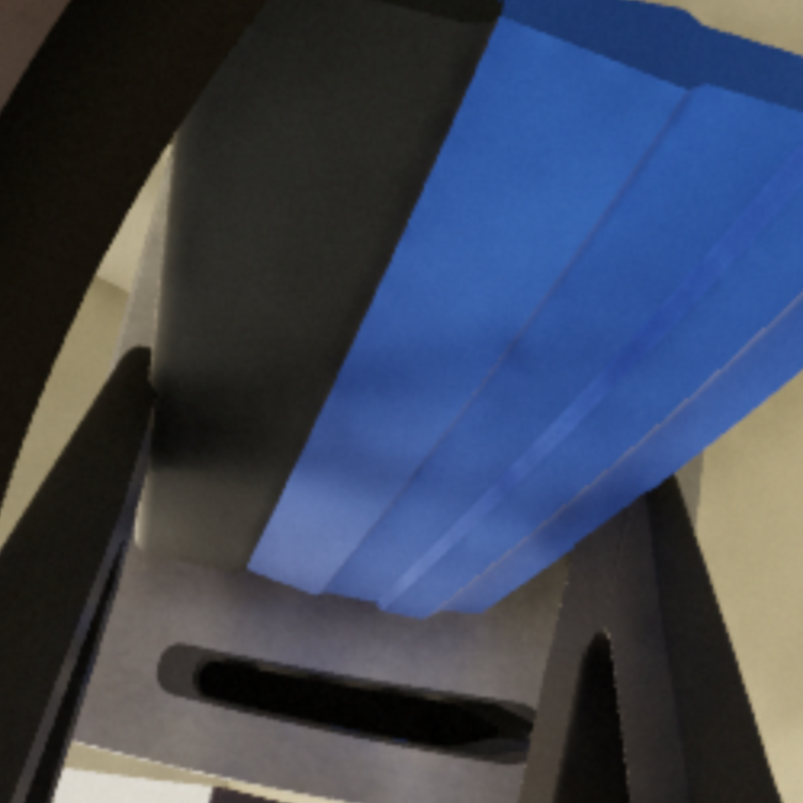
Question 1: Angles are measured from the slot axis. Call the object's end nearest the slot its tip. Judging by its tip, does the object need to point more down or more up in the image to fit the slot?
up

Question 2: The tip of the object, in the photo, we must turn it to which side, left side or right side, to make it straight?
right

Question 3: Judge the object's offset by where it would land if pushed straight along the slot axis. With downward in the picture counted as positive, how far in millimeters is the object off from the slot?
-16.6 mm

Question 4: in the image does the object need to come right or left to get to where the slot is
right

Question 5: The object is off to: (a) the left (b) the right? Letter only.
a

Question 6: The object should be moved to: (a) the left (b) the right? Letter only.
b
